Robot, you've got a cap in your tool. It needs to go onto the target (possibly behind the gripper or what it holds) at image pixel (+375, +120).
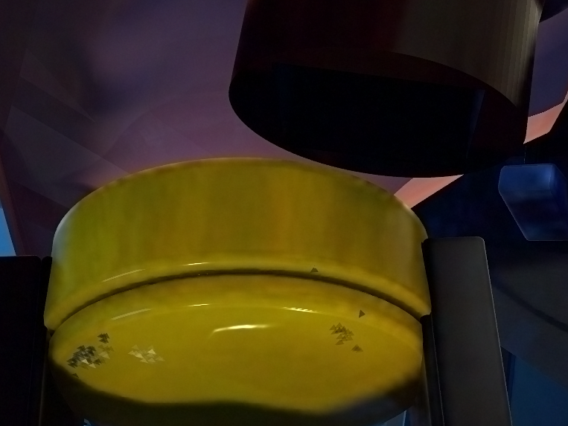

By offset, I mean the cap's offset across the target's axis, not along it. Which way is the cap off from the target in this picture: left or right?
left
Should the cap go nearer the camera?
Yes
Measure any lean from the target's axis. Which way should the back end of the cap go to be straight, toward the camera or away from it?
Away from the camera, by 13°.
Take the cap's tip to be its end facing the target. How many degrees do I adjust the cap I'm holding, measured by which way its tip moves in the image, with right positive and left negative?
10°
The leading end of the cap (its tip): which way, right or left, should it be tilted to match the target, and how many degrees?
Right, 10°
